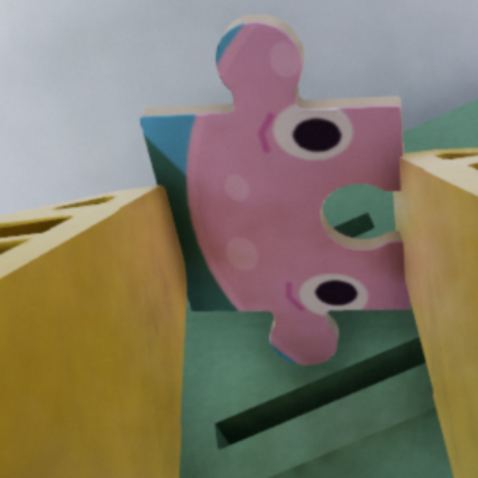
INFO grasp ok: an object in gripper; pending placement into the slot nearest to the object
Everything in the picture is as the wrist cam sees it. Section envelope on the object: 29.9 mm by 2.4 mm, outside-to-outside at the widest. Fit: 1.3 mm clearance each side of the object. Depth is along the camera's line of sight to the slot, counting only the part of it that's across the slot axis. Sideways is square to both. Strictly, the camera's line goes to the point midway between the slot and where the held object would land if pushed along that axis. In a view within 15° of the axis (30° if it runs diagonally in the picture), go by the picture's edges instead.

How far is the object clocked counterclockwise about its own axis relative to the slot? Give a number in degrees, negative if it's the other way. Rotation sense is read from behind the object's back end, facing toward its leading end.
-17
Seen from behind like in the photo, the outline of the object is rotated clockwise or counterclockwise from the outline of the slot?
clockwise
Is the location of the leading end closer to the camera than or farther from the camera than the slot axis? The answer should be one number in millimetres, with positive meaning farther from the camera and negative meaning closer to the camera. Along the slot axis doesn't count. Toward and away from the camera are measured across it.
+4
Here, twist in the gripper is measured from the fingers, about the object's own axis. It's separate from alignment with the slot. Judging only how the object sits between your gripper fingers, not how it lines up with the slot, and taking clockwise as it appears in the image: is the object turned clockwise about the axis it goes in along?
Yes
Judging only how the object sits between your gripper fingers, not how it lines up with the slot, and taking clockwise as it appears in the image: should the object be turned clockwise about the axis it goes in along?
No
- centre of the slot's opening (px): [321, 392]
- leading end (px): [308, 360]
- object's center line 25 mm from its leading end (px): [285, 217]
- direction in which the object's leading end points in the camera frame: [0.10, 0.79, 0.60]
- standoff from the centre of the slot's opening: 2 mm
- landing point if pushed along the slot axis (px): [314, 371]
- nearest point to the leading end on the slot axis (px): [315, 381]
